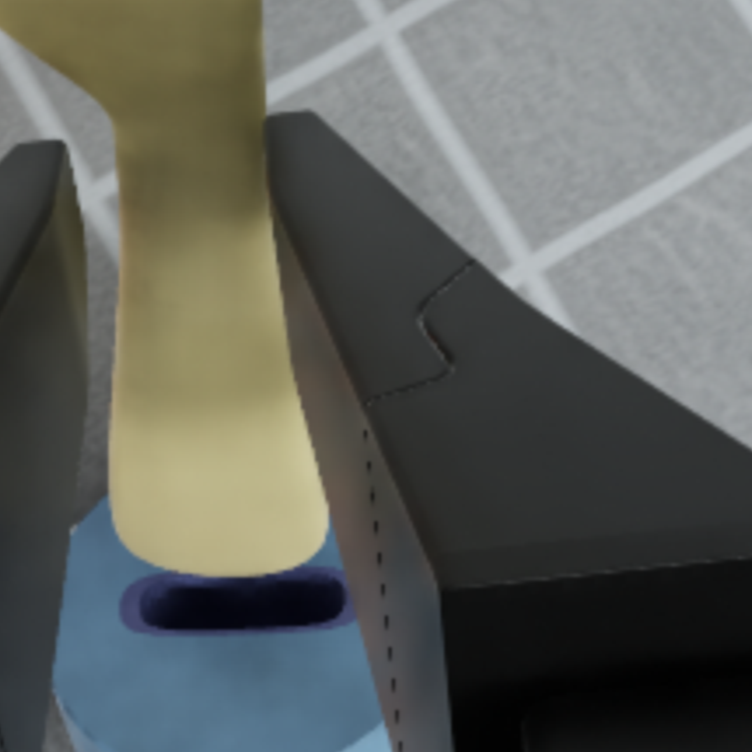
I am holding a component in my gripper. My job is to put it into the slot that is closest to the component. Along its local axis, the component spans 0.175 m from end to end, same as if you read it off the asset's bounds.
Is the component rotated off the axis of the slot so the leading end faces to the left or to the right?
left

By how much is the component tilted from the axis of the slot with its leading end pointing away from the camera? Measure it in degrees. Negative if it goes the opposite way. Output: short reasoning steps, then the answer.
If it were straight, the component would be seen about 36° from end-on
It's seen about 21° from end-on
Its back end leans 36 - 21 = 15° nearer to the camera, so its leading end points further from the camera
Answer: +15

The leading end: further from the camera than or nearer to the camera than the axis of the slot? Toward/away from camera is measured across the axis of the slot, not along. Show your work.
Leading end at (225, 563), slot at (241, 599)
Gap along the axis ≈ 13.8 mm
Pushed straight in, it lands at (243, 635)
Its miss has a component of 34.8 px nearer to the camera
Scale that way ≈ 7.49 px/mm
Offset = 34.8 / 7.49 = 4.6 mm
Answer: nearer
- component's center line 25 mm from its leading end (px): (215, 470)
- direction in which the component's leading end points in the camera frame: [0.04, 0.53, 0.85]
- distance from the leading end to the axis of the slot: 4.7 mm
